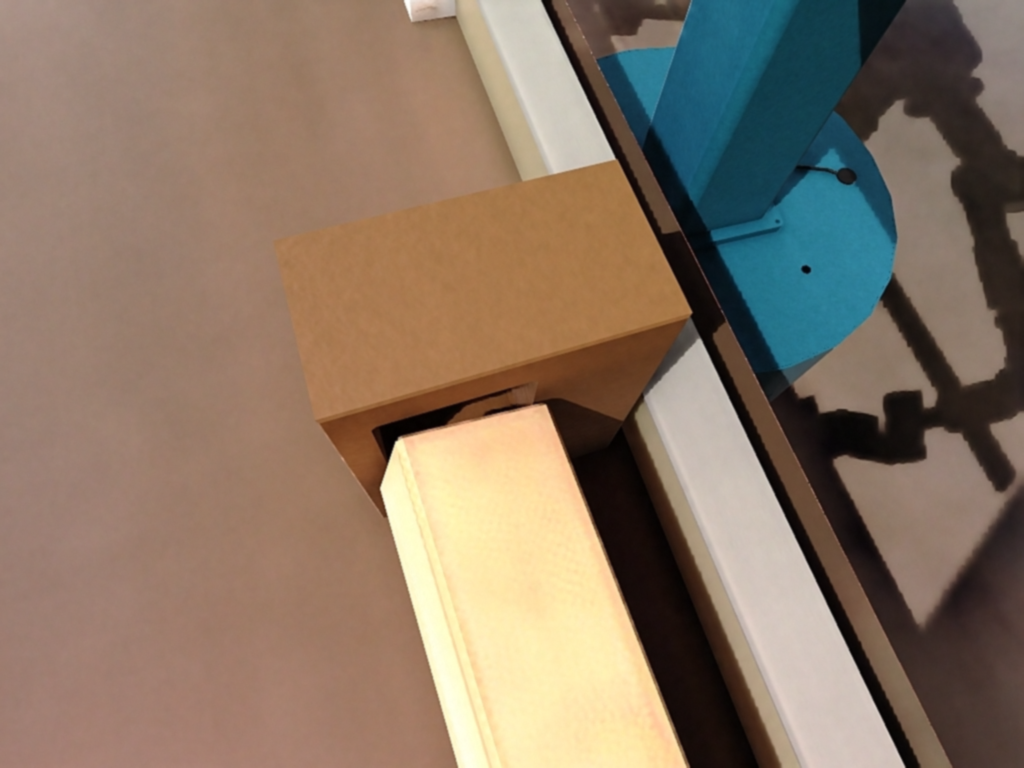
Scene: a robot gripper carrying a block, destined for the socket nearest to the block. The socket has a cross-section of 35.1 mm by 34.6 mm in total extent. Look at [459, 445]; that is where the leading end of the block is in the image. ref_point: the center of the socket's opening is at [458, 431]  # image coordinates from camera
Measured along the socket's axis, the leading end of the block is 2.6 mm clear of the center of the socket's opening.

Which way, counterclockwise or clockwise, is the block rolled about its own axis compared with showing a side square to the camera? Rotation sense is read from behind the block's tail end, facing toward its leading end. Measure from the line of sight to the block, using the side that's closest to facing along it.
Clockwise
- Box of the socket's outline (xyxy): [370, 379, 538, 474]
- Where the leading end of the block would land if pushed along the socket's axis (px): [455, 435]

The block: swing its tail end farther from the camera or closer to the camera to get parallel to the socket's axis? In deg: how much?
Closer, 1.1°
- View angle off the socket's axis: 72.1°
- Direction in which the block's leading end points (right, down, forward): [-0.33, -0.88, 0.33]
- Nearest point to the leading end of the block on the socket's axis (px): [461, 442]
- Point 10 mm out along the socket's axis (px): [471, 473]

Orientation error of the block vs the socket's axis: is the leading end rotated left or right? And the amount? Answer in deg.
Left, 0.8°

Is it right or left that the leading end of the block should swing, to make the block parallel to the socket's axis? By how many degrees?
Right, 0.8°

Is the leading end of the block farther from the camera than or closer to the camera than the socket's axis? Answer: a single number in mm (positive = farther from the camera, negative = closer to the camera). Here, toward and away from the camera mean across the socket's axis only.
2
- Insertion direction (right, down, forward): [-0.32, -0.88, 0.35]
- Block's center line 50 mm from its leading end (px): [535, 676]

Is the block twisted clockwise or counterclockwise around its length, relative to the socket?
Clockwise

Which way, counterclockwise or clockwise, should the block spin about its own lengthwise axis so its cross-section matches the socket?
Counterclockwise
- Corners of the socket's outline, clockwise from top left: [370, 428], [538, 379], [526, 433], [392, 474]
